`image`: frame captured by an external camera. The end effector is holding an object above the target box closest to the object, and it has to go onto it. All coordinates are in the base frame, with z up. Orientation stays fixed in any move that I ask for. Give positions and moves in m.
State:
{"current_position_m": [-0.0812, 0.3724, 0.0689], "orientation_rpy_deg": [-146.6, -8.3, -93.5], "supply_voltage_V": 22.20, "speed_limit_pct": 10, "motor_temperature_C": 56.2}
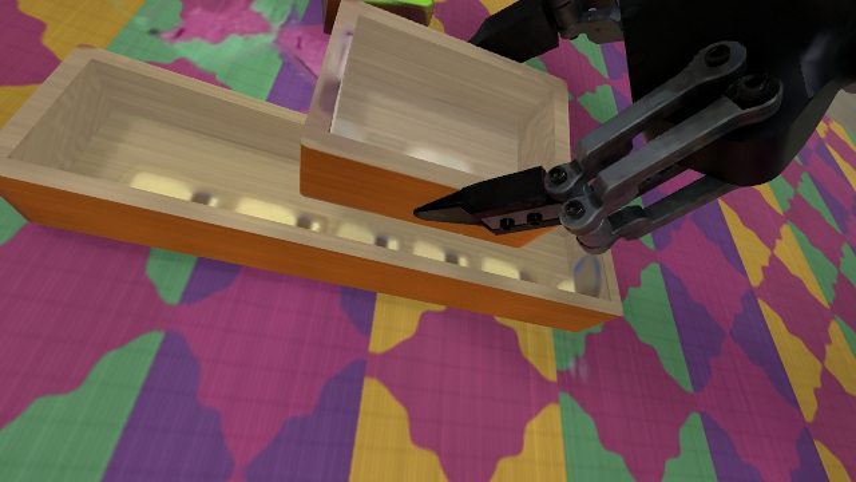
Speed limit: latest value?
10%
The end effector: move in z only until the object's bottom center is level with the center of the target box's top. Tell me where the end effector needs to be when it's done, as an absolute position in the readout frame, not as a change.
[-0.0812, 0.3724, 0.0462]
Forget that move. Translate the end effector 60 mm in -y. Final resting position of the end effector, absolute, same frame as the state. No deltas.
[-0.0812, 0.3124, 0.0689]
